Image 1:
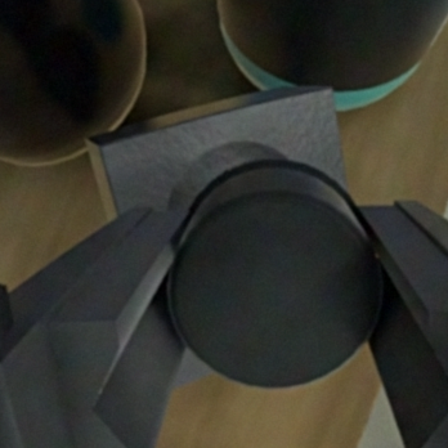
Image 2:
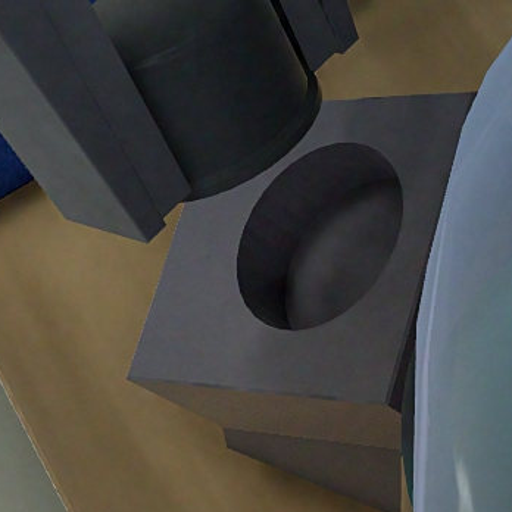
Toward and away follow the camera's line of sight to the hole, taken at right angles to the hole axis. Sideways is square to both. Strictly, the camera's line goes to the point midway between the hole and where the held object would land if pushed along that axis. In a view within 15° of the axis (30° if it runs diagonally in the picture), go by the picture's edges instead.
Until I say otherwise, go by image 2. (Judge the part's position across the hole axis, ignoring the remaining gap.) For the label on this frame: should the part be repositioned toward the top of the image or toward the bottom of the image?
Bottom
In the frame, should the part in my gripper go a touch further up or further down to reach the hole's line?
down
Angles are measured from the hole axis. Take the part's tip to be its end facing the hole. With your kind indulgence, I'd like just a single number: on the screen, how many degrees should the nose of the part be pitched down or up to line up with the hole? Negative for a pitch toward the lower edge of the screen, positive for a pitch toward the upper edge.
+22.3°
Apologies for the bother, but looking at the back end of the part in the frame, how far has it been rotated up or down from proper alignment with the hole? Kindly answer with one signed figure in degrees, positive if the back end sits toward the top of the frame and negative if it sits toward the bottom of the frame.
+22.3°
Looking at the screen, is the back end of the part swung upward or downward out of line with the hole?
upward
